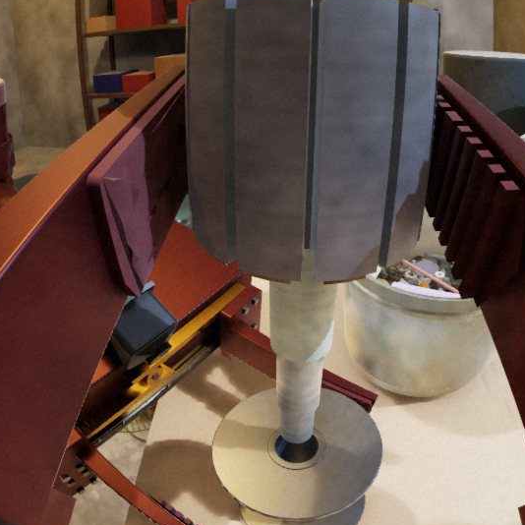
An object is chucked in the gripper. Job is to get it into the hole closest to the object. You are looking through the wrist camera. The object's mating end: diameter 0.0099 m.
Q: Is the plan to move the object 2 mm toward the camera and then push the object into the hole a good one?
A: No. Tilt the object's top 4° left and 3° toward the camera, pivoting on its bottom. Then make that move, and push it straight in.

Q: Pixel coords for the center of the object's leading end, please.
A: (296, 432)

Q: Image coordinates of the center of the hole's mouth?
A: (296, 445)

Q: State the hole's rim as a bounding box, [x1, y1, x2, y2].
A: [275, 429, 318, 462]

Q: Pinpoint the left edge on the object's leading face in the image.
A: (280, 433)

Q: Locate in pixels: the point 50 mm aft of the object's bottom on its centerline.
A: (301, 326)

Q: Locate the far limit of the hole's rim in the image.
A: (295, 429)

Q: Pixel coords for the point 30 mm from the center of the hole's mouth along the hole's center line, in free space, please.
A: (292, 400)

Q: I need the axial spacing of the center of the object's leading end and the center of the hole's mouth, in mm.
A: 6 mm

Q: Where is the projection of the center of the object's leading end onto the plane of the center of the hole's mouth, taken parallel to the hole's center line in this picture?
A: (297, 440)

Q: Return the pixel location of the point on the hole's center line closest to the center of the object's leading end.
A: (295, 437)

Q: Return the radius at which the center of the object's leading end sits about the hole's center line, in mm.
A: 2 mm

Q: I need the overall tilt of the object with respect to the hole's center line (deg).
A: 5°
